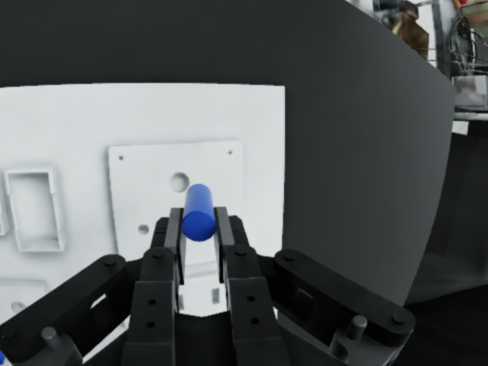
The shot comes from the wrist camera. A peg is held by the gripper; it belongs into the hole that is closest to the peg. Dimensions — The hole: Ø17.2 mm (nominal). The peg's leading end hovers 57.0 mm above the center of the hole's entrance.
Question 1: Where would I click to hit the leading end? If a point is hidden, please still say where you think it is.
(198, 195)
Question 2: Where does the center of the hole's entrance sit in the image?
(179, 182)
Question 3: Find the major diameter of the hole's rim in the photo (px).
21 px
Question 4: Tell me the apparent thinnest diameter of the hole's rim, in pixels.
20 px
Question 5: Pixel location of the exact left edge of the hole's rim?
(168, 183)
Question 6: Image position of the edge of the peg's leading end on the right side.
(211, 195)
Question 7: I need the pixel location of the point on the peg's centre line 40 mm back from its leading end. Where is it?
(198, 219)
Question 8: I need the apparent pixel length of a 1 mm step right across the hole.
1.2
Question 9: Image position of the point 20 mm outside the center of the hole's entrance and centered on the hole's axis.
(184, 188)
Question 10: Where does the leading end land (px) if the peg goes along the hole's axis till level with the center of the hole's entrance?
(180, 176)
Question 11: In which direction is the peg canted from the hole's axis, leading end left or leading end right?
Right
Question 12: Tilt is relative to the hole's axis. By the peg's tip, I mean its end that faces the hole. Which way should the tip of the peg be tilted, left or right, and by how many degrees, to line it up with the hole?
Left, 15 degrees
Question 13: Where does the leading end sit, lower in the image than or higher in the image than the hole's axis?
Higher
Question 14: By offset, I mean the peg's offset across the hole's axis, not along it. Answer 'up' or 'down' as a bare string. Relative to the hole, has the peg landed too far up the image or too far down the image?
up
